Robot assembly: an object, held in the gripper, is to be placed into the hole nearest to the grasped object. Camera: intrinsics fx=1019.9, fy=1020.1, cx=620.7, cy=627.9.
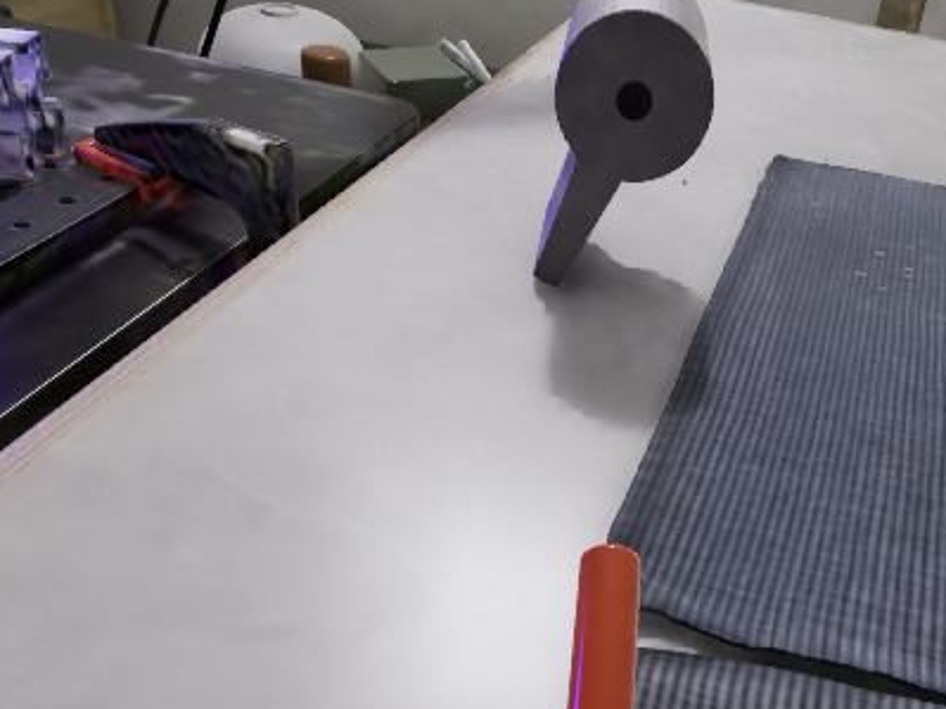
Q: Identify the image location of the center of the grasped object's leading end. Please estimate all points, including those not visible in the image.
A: (610, 561)

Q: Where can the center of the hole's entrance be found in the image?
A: (634, 101)

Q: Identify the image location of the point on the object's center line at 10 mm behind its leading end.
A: (606, 623)

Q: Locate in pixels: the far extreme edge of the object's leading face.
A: (609, 577)

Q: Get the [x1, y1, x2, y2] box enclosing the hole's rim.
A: [615, 81, 652, 120]

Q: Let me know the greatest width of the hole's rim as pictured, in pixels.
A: 39 px

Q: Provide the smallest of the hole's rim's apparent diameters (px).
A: 36 px

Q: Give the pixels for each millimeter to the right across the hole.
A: 3.3

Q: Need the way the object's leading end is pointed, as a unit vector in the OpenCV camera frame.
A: [0.05, -0.86, 0.50]

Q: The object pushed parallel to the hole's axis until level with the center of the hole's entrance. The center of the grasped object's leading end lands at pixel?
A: (635, 78)

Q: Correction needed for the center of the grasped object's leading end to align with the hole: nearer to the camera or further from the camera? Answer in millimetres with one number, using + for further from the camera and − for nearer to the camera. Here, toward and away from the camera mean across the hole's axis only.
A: +6.3

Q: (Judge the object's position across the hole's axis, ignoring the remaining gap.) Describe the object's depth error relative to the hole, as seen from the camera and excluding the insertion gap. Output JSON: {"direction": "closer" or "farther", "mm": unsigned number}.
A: {"direction": "closer", "mm": 6.3}

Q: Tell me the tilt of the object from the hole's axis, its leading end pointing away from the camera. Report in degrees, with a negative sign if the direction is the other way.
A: -17
